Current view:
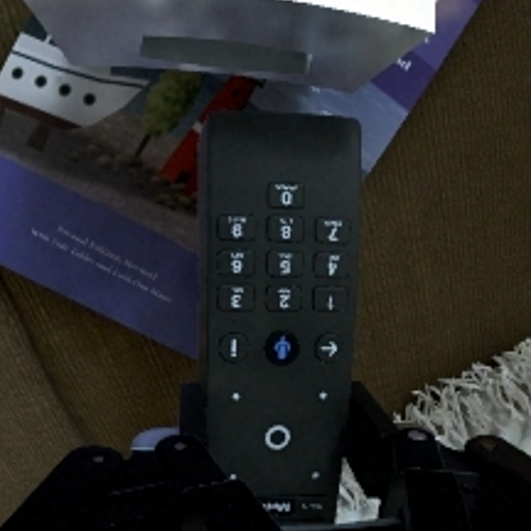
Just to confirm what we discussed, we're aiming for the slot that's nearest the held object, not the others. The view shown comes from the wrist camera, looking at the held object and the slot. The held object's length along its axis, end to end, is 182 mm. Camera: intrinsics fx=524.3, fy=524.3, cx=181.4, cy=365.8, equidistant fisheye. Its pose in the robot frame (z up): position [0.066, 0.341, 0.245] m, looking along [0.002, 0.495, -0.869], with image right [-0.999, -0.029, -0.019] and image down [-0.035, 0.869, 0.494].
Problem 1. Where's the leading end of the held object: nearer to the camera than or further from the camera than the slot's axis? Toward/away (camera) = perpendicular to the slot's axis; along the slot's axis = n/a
Further

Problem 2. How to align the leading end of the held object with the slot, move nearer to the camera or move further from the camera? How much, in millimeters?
Nearer, 10.1 mm

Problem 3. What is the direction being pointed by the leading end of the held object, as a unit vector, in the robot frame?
[0.03, -0.96, -0.27]

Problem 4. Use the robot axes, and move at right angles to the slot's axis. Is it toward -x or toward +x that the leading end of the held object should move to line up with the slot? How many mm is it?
+x, 17.7 mm

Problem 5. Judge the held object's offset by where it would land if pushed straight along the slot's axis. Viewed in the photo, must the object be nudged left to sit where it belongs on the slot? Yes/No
Yes

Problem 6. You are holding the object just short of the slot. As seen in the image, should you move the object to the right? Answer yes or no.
No

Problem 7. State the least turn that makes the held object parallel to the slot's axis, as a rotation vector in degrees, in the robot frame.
[-1, 1, -5]

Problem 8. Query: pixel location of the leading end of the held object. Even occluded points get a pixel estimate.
[279, 117]

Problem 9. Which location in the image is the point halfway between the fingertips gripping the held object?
[269, 406]

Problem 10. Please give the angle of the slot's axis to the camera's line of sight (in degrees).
71 deg

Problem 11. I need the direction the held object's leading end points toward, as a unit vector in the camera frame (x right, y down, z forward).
[0.00, -0.97, -0.24]

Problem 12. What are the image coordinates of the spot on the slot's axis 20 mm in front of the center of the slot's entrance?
[219, 121]

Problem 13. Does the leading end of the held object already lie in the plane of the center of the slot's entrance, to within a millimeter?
No

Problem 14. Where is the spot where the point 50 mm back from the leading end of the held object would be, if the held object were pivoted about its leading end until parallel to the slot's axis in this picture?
[263, 283]

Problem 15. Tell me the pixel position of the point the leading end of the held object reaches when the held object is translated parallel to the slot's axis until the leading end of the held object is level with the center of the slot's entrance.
[283, 71]
